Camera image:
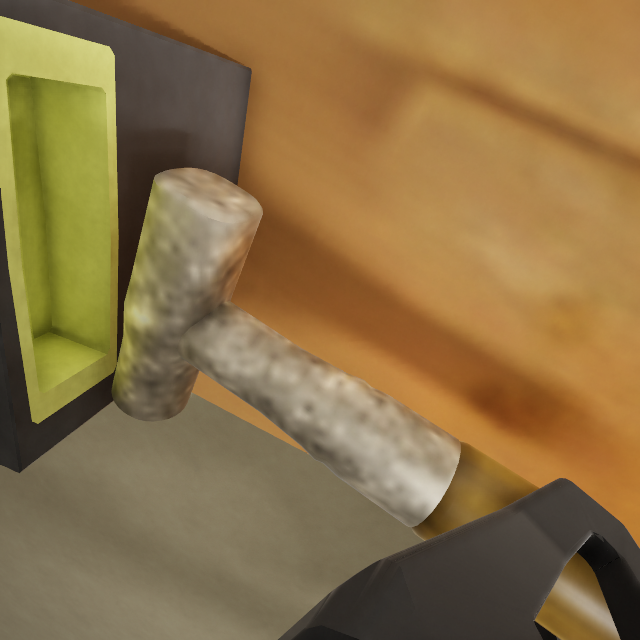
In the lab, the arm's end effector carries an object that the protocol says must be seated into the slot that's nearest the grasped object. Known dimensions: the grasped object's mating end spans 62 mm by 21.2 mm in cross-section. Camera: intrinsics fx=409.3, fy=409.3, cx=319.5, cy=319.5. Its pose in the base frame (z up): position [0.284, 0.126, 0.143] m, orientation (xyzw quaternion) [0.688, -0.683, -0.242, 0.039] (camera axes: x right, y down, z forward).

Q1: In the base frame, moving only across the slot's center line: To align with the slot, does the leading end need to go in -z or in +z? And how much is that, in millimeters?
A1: 10.6 mm +z
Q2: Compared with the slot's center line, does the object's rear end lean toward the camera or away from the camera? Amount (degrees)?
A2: 3° away
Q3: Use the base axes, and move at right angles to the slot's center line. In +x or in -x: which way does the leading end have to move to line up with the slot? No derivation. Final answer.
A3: +x
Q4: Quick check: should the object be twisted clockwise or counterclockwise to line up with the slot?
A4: clockwise
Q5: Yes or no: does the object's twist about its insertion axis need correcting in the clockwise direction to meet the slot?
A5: Yes
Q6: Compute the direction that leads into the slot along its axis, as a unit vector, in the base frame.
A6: [0.28, 0.96, 0.00]
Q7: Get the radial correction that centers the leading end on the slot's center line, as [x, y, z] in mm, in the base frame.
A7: [8.5, -2.5, 10.6]
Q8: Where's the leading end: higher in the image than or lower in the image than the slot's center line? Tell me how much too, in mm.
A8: 2.4 mm lower
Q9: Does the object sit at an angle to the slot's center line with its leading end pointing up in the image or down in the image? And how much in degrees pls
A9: 14° up
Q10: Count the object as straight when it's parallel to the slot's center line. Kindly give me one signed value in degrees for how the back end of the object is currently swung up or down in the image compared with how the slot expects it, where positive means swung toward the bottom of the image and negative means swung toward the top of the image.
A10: +14°
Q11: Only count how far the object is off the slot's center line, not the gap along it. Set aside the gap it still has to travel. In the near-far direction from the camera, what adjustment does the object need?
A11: Move it nearer the camera.
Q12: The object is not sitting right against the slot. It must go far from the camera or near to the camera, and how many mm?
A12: Near to the camera, by 13.6 mm.
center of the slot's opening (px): (71, 250)
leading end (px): (141, 286)
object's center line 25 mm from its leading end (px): (225, 342)
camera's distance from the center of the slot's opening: 10.3 cm
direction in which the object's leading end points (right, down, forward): [-0.84, -0.54, 0.11]
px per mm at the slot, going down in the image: 4.7
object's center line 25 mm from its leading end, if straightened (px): (235, 318)
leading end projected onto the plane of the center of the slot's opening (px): (108, 274)
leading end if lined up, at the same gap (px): (109, 263)
